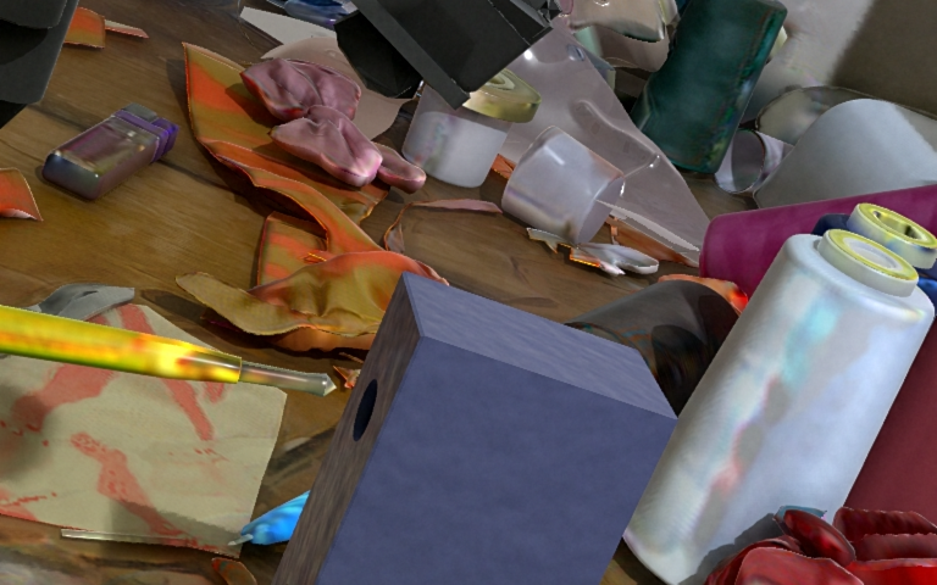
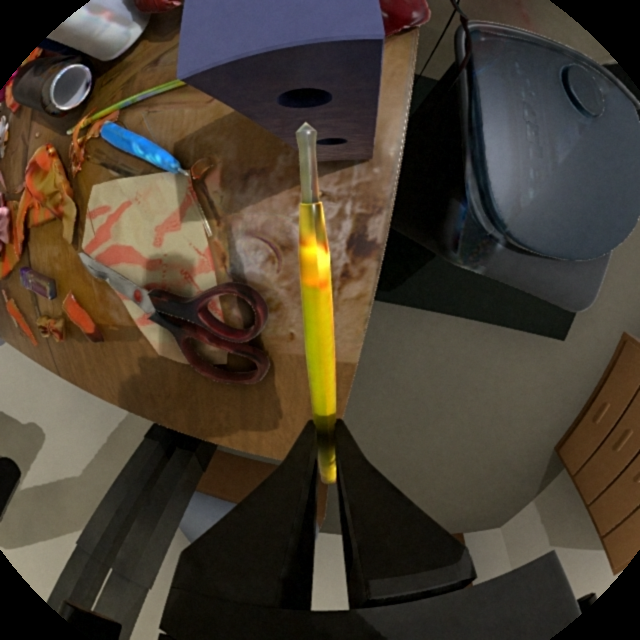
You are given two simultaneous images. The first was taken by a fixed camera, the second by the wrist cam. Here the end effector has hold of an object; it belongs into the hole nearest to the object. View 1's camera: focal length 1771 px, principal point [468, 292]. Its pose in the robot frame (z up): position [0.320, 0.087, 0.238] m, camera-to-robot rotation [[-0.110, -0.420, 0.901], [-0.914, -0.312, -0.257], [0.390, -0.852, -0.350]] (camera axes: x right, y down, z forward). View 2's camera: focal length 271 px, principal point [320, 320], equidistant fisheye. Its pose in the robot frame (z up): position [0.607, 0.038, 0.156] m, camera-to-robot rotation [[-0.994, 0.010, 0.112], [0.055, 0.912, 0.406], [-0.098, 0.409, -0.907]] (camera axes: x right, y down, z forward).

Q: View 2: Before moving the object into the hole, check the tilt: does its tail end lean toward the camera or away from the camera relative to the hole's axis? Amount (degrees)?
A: 9° away
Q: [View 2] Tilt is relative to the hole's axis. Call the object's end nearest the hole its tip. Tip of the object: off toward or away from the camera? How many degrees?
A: Toward, 9°
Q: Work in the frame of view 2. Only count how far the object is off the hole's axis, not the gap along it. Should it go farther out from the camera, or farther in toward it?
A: Farther out from the camera, 2.8 mm.
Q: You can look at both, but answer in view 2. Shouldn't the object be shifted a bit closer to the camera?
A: No
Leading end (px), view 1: [336, 387]
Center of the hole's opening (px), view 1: [365, 410]
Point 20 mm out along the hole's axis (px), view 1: [265, 378]
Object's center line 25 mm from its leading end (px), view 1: [203, 364]
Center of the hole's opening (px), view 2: [304, 98]
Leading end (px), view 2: [305, 122]
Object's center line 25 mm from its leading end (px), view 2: [312, 230]
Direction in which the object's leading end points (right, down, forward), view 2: [-0.05, -0.84, -0.55]
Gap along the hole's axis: 6.9 mm
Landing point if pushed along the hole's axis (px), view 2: [303, 94]
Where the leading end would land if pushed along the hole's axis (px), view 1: [370, 398]
